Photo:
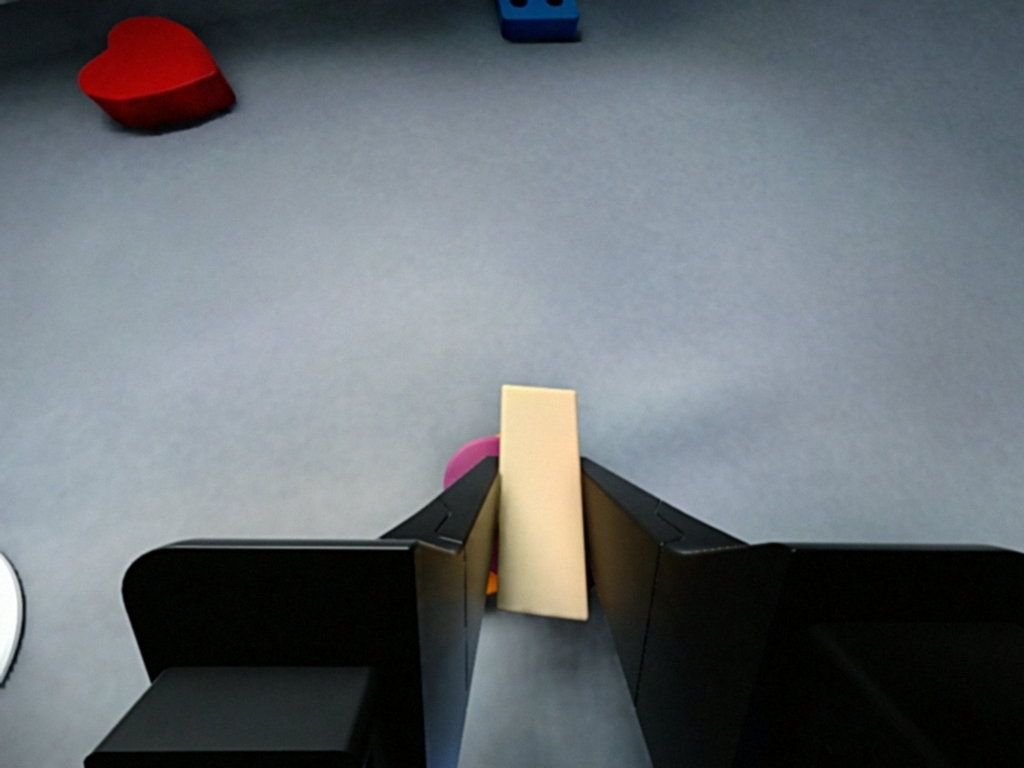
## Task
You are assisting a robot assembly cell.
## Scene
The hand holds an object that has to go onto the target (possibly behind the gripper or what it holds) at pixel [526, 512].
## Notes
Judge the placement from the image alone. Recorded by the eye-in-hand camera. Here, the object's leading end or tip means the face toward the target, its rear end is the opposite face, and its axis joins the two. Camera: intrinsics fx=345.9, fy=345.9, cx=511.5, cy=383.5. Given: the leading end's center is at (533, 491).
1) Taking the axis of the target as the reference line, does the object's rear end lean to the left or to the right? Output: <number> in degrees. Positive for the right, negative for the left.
-1.0

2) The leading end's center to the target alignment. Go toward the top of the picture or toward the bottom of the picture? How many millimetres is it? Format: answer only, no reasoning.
Down, 6.8 mm

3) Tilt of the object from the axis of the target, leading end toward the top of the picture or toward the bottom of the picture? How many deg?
Down, 0.8 degrees

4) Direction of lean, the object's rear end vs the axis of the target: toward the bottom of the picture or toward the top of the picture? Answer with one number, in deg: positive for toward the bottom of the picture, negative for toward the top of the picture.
-0.8

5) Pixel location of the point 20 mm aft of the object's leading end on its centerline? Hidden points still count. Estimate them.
(541, 492)

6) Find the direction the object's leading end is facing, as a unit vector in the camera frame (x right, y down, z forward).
[-0.04, 0.27, 0.96]

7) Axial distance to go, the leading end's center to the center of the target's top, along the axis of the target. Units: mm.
Hard to tell from nearly end-on: roughly 0 to 8 mm. A side view would help.

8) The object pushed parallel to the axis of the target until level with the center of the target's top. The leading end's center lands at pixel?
(533, 491)

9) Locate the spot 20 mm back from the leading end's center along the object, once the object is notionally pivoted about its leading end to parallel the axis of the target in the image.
(542, 493)
